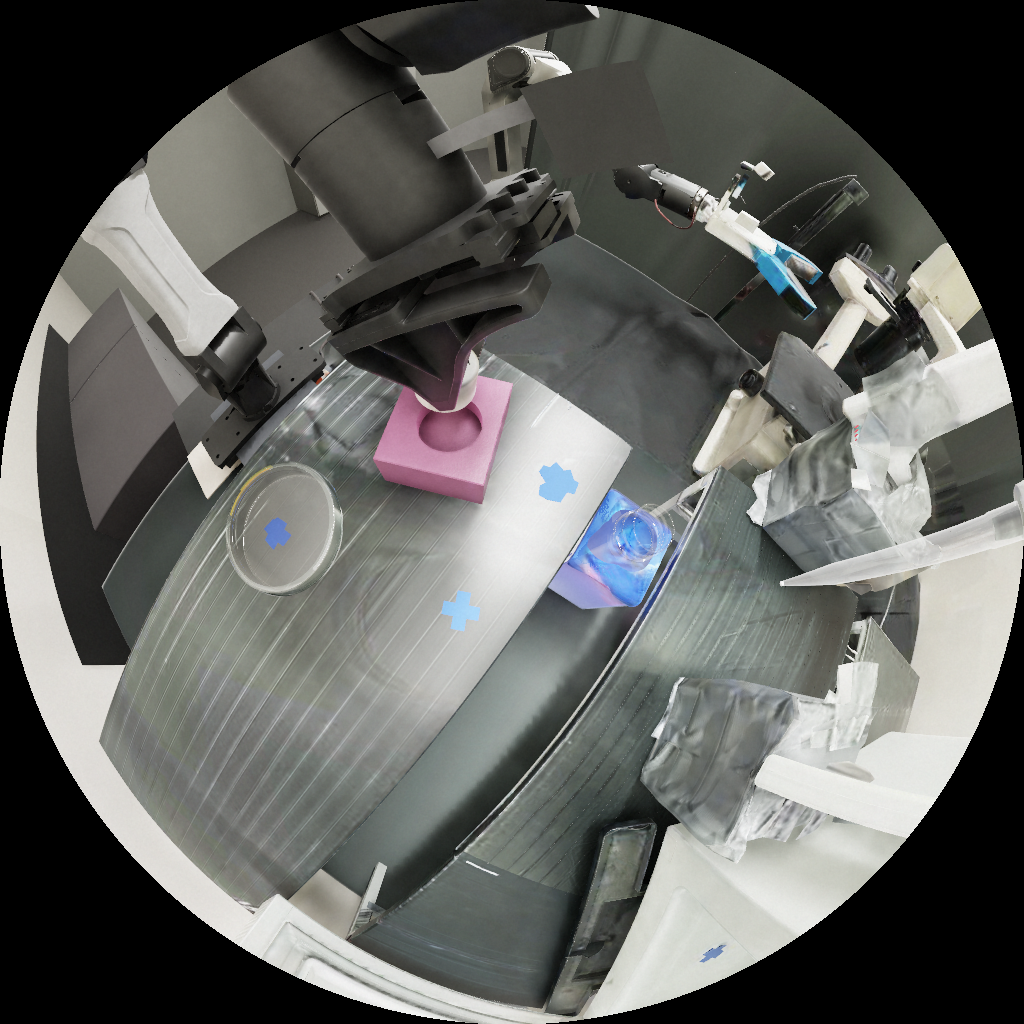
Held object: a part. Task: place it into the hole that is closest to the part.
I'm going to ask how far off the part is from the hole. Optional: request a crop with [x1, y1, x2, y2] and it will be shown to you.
[360, 300, 530, 470]
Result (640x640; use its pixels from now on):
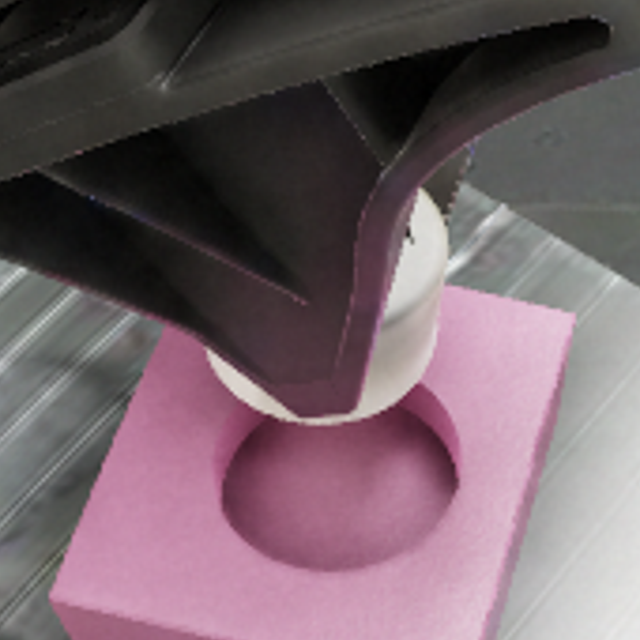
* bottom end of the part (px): (319, 327)
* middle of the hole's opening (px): (336, 459)
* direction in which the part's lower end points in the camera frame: [-0.22, 0.26, 0.94]
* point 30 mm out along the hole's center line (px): (326, 358)
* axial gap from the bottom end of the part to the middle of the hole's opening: 7 mm
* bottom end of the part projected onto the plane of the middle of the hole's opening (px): (322, 349)
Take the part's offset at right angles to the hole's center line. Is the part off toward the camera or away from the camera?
away from the camera
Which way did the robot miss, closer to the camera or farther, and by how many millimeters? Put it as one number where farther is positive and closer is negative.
+24 mm
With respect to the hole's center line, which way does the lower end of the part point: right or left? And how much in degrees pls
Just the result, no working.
6 degrees left
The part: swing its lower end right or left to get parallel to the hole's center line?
right
